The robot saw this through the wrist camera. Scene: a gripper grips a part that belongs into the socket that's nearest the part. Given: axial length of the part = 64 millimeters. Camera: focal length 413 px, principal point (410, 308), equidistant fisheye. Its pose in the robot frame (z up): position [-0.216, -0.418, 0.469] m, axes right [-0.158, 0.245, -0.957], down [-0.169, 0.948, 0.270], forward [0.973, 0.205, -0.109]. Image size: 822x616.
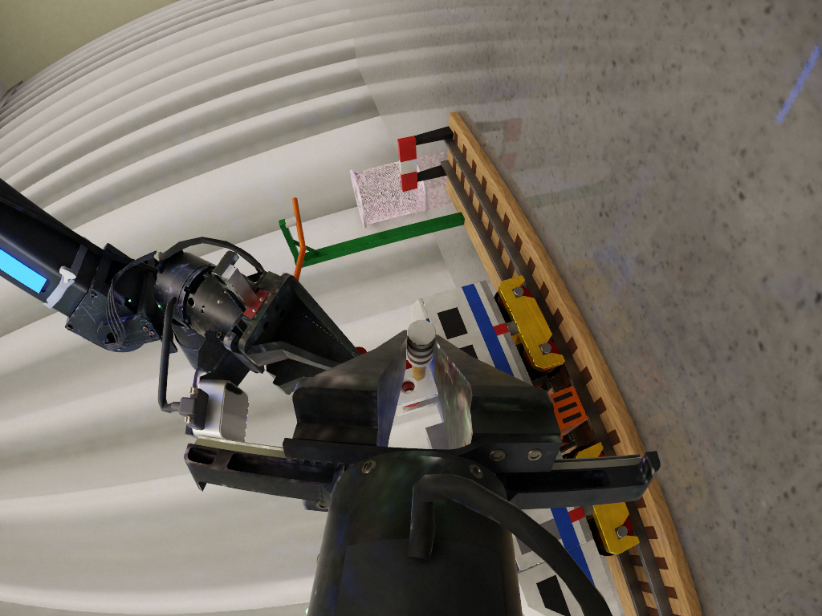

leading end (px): (418, 378)
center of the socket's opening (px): (407, 385)
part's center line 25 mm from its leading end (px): (419, 363)
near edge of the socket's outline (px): (408, 393)
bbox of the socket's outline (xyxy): [400, 378, 415, 392]
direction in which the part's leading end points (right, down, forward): [-0.01, 0.51, 0.86]
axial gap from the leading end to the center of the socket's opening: 10.0 mm
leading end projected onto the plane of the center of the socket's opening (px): (418, 383)

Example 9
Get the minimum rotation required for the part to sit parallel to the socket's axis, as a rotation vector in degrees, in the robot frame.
[-1, 1, 0]

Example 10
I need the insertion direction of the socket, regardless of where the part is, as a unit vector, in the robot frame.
[0.76, 0.65, 0.02]

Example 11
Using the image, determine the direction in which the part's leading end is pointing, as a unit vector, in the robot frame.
[0.75, 0.65, 0.05]

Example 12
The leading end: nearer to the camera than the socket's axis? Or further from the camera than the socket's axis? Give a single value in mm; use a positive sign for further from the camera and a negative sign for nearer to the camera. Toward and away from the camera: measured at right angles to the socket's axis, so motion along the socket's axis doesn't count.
0.8
